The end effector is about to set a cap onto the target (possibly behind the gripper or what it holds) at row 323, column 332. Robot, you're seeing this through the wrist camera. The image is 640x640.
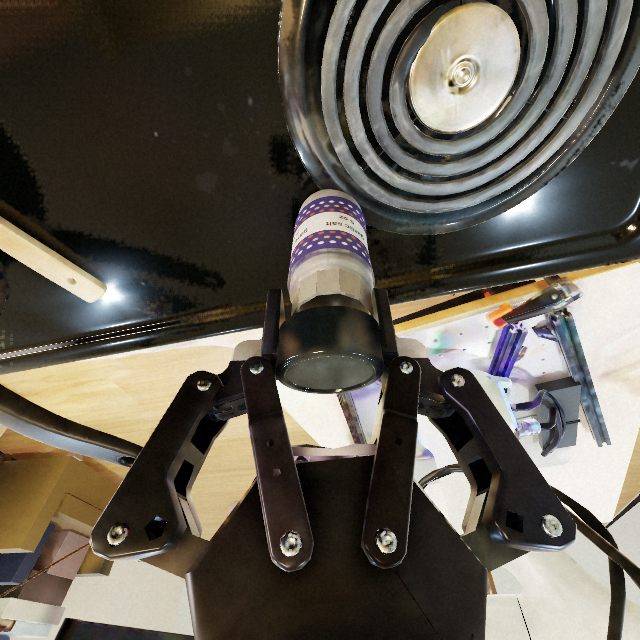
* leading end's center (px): (329, 332)
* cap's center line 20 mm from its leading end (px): (330, 374)
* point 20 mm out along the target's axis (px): (333, 356)
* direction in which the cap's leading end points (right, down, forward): [0.00, -0.84, 0.54]
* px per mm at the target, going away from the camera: 1.5
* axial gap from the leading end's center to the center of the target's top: 7.9 mm
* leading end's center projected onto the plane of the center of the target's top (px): (329, 320)

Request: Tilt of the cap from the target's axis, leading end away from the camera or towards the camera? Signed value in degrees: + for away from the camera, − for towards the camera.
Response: -14

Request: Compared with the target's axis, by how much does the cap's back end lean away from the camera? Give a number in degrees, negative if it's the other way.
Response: 14

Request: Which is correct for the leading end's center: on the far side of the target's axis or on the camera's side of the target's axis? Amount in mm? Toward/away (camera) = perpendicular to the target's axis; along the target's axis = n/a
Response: camera's side, 2.3 mm
